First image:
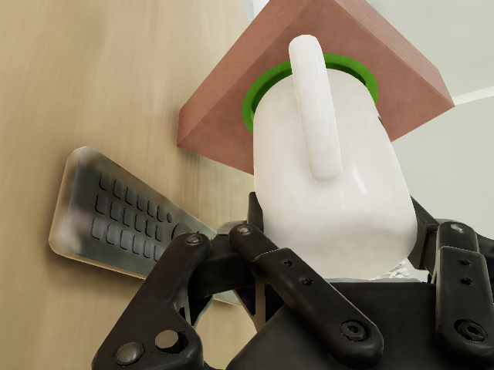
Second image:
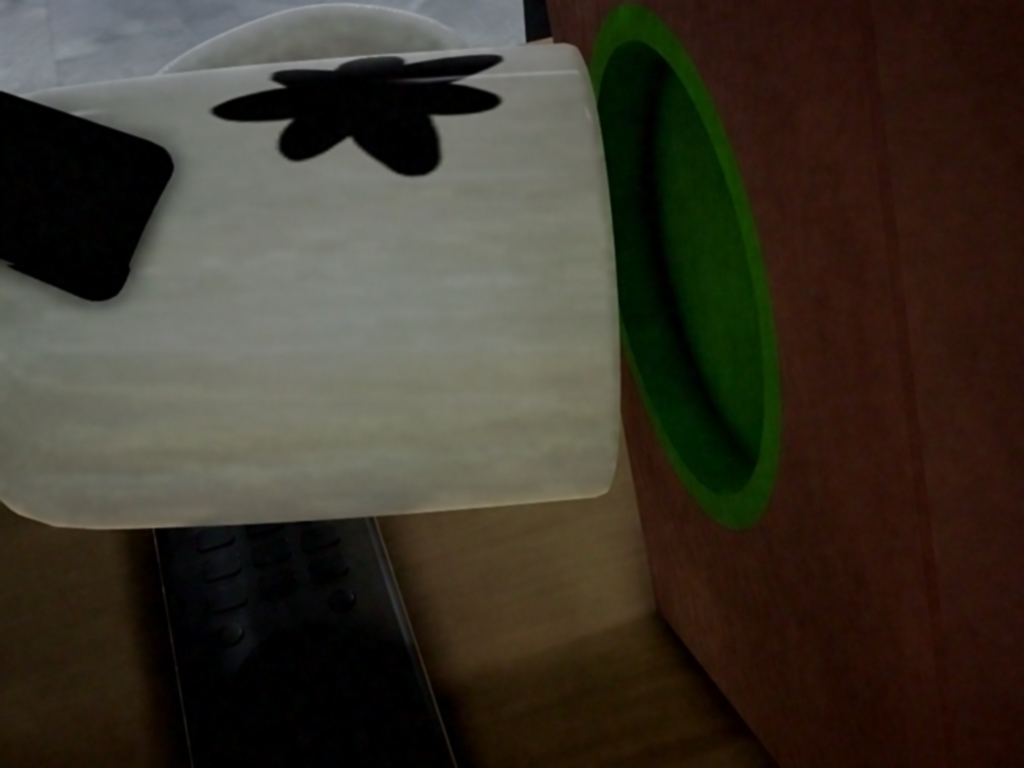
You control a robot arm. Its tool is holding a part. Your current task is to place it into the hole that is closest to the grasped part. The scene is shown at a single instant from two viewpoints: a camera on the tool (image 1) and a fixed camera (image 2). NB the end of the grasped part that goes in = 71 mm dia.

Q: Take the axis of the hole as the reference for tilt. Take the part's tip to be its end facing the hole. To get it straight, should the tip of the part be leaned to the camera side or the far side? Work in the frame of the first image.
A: Lean it 11° to the camera side.
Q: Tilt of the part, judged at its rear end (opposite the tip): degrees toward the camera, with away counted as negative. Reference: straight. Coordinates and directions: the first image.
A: 11°
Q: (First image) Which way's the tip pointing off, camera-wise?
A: Away from the camera.
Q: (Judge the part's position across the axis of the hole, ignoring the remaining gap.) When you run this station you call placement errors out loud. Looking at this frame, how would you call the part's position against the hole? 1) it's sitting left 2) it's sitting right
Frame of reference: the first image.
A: 2
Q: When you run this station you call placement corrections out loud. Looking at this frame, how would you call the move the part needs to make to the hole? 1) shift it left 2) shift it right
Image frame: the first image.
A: 1
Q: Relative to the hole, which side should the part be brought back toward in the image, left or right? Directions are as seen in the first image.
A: Left
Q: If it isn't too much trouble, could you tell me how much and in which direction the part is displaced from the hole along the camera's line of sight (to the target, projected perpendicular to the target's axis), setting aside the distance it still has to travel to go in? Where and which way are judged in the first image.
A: 3.2 mm toward the camera
